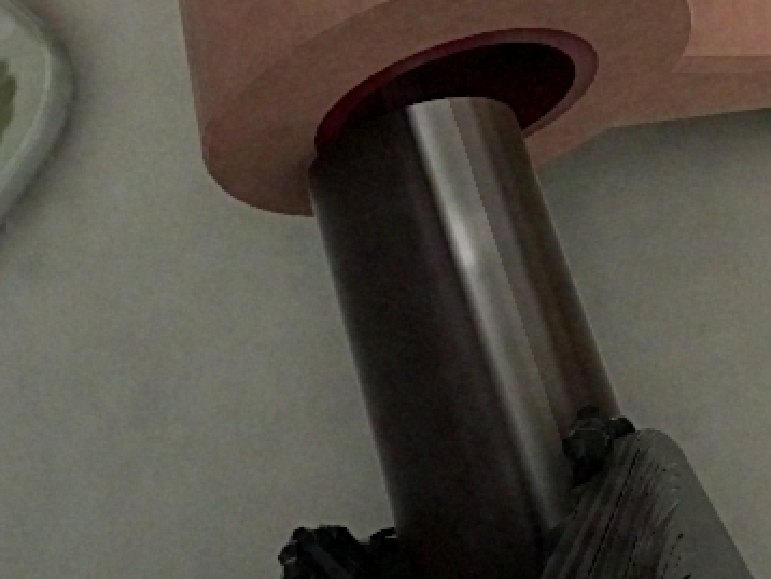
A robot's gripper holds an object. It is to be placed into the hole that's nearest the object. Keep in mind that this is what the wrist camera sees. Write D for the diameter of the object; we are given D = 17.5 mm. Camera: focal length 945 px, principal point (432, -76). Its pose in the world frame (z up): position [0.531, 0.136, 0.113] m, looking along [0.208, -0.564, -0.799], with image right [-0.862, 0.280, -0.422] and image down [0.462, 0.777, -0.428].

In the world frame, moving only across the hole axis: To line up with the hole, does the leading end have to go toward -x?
yes
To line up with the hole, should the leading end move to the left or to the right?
right
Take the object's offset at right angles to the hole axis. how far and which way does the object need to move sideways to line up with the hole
4.5 mm right
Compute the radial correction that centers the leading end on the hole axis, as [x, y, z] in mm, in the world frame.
[-5.8, 0.0, 3.1]
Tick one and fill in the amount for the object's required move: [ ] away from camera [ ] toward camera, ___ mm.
Toward camera, 4.8 mm
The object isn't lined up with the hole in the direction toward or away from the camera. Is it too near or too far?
Too far
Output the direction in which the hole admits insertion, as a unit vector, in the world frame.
[0.00, -1.00, 0.00]
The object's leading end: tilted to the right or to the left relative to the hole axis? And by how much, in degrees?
1° left
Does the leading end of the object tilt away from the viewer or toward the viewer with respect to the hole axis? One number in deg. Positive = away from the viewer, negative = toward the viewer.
0
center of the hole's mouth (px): (459, 109)
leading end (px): (413, 153)
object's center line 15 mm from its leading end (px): (472, 344)
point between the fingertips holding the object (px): (555, 569)
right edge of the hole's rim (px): (576, 71)
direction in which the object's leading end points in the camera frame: [-0.29, -0.77, 0.57]
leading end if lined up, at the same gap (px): (460, 112)
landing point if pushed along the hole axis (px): (412, 150)
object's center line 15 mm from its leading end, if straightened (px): (469, 345)
